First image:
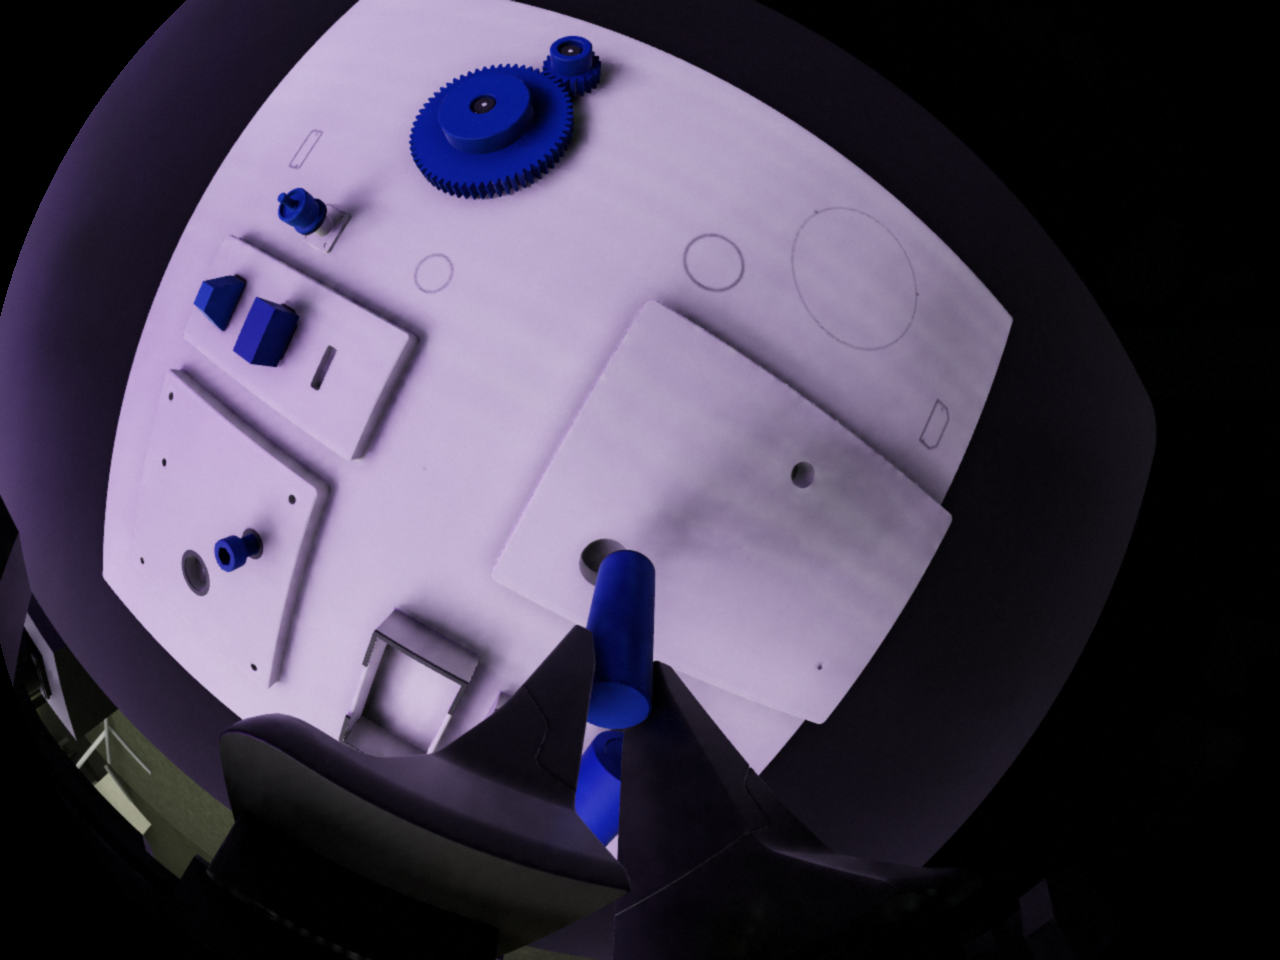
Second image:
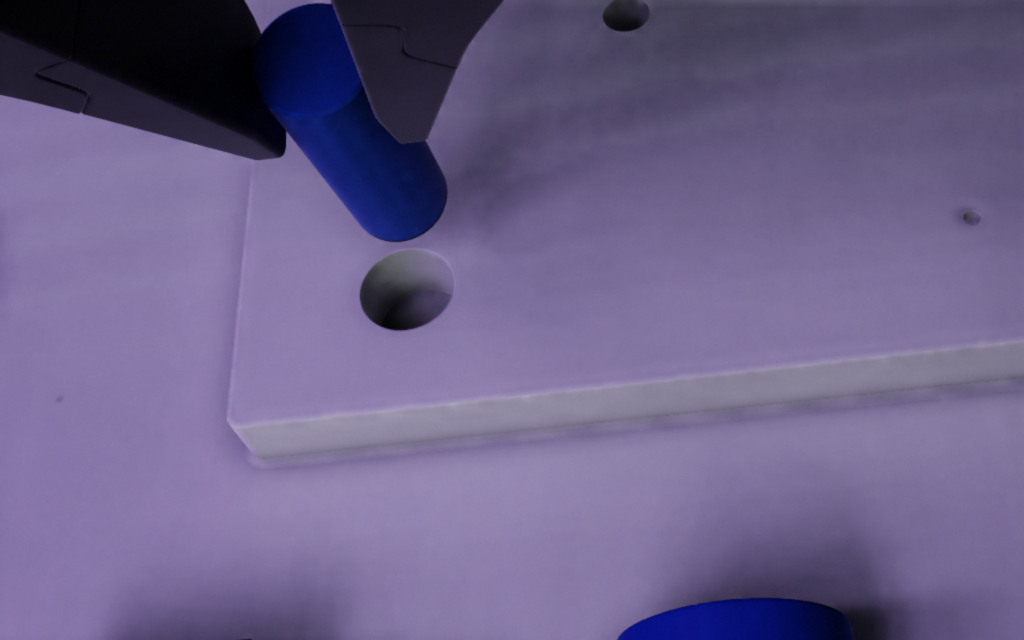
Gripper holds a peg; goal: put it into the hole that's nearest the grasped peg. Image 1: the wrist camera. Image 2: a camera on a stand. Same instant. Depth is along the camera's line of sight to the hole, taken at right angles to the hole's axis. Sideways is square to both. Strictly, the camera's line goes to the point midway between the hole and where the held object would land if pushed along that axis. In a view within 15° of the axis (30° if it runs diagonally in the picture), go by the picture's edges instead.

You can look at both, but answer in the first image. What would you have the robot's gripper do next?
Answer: Swing the peg's back end 10 degrees right and 13 degrees towards the camera, pivoting on its leading end. Move the peg 6.1 mm left and 2.5 mm away from the camera. Then push it straight in.

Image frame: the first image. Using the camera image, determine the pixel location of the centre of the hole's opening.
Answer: (605, 563)

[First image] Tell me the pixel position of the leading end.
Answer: (627, 572)

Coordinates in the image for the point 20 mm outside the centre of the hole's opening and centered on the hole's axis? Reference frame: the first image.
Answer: (607, 585)

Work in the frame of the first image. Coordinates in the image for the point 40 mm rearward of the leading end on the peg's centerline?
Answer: (614, 674)

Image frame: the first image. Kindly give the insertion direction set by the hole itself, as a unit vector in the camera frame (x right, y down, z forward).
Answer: [-0.10, -0.13, 0.99]

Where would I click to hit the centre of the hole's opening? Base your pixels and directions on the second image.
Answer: (406, 288)

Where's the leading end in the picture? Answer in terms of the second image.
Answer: (400, 196)

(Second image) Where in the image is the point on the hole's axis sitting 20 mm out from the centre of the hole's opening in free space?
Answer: (377, 221)

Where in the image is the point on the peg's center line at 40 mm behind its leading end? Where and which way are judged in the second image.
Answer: (331, 90)

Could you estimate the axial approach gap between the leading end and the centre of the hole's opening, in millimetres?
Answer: 18.6 mm

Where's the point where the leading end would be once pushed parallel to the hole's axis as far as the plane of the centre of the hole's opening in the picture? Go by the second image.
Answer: (425, 259)

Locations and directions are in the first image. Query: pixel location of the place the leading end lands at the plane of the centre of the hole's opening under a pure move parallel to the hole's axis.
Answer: (622, 553)
